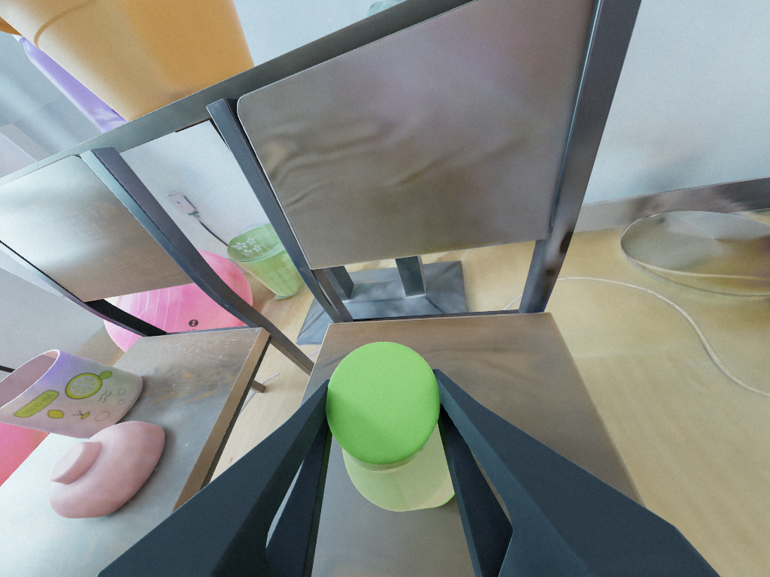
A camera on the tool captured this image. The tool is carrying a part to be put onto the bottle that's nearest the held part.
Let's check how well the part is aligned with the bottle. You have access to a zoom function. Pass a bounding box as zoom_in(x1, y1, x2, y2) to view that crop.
zoom_in(270, 310, 480, 520)
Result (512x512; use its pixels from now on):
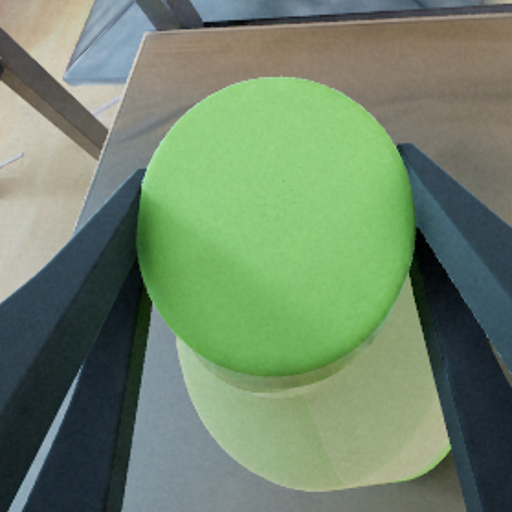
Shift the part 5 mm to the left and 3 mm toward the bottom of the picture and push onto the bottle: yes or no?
No. Swing the part's back end 12 degrees to the left, pivoting on its leading end. Then make that move, and slide it straight on.
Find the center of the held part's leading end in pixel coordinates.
(280, 236)
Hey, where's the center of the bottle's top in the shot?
(266, 264)
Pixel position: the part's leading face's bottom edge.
(280, 389)
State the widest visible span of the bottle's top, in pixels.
231 px
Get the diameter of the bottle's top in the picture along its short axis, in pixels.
192 px
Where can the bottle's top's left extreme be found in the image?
(173, 271)
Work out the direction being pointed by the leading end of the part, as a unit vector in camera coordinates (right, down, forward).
[0.05, 0.68, 0.73]
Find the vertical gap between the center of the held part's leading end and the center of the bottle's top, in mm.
6 mm
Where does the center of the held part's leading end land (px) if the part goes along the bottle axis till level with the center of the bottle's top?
(287, 244)
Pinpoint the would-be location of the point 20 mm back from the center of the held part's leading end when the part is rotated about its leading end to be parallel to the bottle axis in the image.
(250, 203)
